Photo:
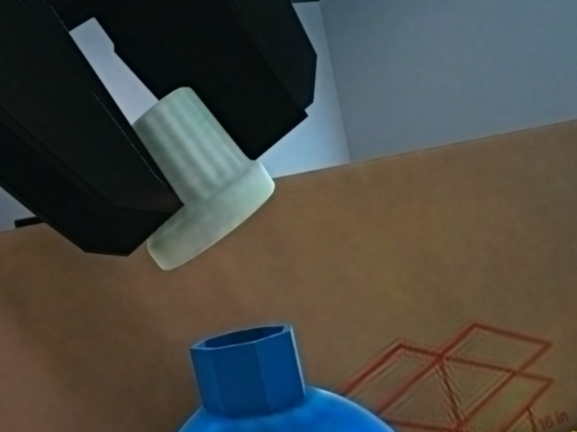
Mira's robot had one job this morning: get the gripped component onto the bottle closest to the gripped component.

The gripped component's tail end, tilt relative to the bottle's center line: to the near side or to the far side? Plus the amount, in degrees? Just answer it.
near side, 14.7°
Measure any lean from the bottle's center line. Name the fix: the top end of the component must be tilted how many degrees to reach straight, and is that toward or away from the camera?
14.7 degrees away from the camera
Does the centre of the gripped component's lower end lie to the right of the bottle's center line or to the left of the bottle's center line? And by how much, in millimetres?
right, 0.1 mm
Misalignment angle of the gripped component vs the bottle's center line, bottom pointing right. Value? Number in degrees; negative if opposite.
21.6
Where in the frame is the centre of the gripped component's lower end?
[216, 231]
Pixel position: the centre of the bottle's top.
[240, 336]
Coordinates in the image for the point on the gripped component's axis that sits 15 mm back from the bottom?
[171, 167]
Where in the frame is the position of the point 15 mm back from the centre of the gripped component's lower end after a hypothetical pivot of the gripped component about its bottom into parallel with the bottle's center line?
[199, 155]
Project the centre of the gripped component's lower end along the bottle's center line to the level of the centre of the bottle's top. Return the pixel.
[240, 336]
